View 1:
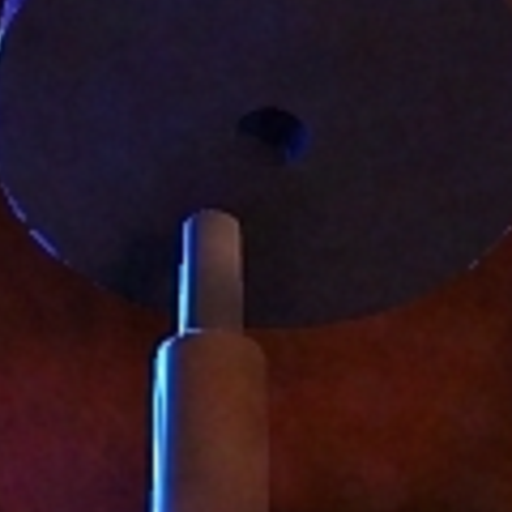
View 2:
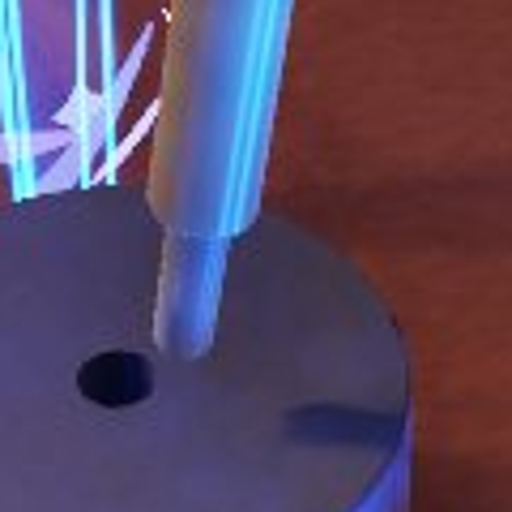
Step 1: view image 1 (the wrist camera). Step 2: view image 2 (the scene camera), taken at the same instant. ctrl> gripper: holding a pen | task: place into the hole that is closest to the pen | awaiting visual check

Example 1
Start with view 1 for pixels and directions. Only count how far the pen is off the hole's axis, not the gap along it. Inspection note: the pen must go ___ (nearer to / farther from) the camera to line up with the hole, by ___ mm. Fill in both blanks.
Nearer to, 4 mm

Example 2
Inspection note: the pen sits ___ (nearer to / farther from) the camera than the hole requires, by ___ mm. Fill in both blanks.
Farther from, 4 mm

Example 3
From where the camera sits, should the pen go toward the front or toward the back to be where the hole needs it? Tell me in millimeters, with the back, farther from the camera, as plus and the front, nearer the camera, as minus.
-4 mm

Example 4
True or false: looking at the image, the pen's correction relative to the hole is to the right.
True

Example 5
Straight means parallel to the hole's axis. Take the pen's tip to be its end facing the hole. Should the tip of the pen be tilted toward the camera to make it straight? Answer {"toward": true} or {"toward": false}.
{"toward": false}

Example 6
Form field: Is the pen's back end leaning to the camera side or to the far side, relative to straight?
The back end leans 9° to the far side.
